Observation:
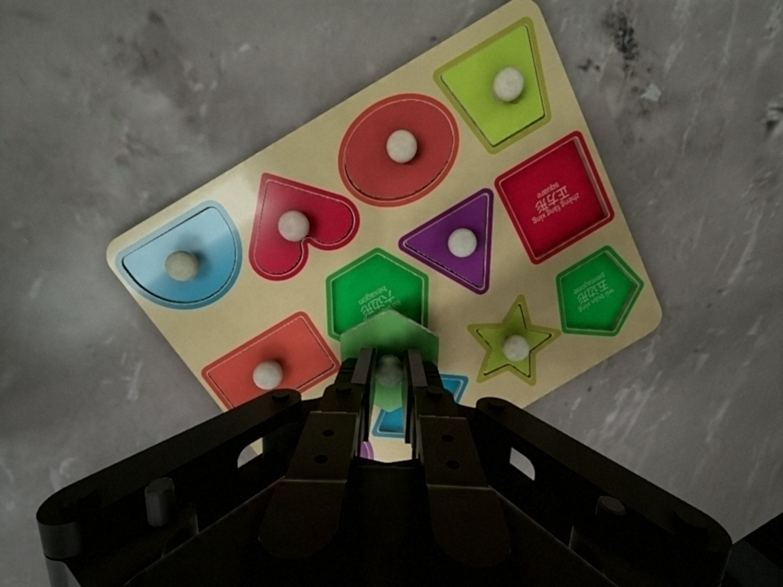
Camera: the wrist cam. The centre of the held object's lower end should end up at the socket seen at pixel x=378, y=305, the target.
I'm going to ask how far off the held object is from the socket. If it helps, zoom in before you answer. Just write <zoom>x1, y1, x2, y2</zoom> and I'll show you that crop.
<zoom>220, 160, 510, 450</zoom>
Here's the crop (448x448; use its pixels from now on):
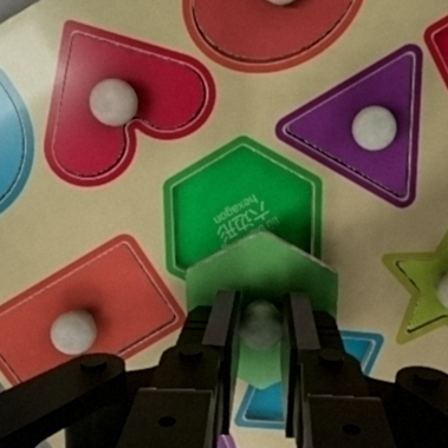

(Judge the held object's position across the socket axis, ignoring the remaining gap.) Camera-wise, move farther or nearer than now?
Nearer

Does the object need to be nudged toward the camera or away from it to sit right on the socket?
Toward it

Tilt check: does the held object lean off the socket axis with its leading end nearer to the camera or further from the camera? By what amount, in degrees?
Nearer, 2°

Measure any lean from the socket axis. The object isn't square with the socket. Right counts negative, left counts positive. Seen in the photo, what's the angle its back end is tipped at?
7°

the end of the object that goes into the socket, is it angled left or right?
right

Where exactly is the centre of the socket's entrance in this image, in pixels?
(244, 225)

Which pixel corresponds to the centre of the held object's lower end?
(261, 309)

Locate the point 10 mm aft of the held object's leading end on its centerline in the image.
(261, 324)

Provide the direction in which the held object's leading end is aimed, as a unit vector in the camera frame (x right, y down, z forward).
[0.01, -0.26, 0.97]

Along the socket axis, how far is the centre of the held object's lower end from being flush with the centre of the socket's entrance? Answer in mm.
Can't tell exactly when looking along the axis: about 10 to 28 mm. A side view would settle it.

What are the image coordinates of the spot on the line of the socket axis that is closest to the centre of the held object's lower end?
(248, 239)

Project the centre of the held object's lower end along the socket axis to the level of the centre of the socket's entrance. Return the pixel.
(256, 288)
